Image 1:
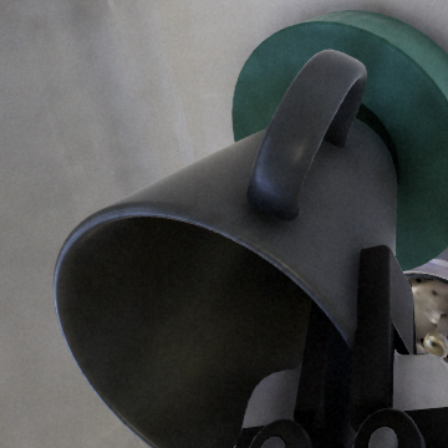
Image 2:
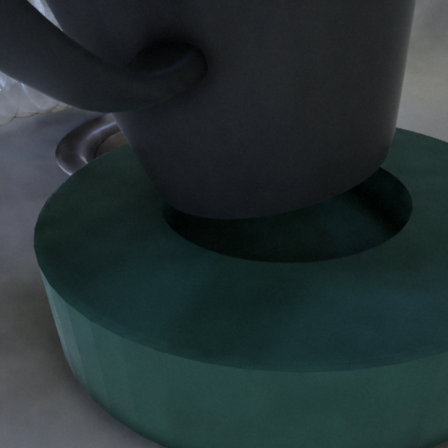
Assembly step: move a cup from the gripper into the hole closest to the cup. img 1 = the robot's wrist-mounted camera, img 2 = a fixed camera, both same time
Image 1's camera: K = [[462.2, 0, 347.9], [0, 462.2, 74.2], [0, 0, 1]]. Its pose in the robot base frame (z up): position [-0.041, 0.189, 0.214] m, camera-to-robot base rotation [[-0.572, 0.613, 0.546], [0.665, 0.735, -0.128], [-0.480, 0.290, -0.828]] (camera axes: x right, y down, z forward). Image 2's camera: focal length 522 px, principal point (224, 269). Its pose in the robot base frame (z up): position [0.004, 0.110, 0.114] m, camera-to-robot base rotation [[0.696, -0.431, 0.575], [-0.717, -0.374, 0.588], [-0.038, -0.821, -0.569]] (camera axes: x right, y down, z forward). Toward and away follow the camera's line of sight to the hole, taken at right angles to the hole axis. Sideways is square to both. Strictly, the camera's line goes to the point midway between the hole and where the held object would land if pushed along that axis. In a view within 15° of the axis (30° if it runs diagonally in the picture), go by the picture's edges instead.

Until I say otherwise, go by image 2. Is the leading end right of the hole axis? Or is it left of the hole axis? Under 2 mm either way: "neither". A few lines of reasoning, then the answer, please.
Leading end at (271, 163), hole at (283, 193)
Gap along the axis ≈ 7.5 mm
Pushed straight in, it lands at (271, 190)
Its miss has a component of 12.2 px left
Scale that way ≈ 3.91 px/mm
Offset = 12.2 / 3.91 = 3.1 mm
Answer: left
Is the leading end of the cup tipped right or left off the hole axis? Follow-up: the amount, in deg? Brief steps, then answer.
Leading end at (271, 163)
30 mm back along its center line: (247, 38)
If it were straight, that would be at (273, 34)
The difference has a component of 26.4 px left
At about 4.58 px/mm, that's 26.4 / 4.58 = 5.8 mm
Its tail end leans asin(5.8 / 30) = 11° that way, so its leading end points right
Answer: right, 11 degrees
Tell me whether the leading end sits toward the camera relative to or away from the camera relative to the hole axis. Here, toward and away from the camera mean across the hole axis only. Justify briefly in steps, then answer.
Image 2: leading end at (271, 163), hole at (283, 193)
Image 1: leading end at (332, 168), hole at (335, 155)
Let g be the gap along the axis, d the offset away from image 2's camera, and s the offset to the right in image 2
s ≈ -3.1 mm
In image 2 it looks 7.5 mm out along the axis: 0.89 g + 0.45 d + 0.01 s = 7.5
In image 1 it looks 3.6 mm across the axis (down is positive): 0.65 d - 0.76 s = 3.6
Solving: g = 7.5 mm, d = 1.9 mm
Answer: away
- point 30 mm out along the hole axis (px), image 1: (297, 188)
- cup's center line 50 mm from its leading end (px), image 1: (284, 241)
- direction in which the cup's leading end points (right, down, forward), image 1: [0.30, -0.31, 0.90]
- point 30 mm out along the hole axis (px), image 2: (286, 72)
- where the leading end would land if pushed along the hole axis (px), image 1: (341, 161)
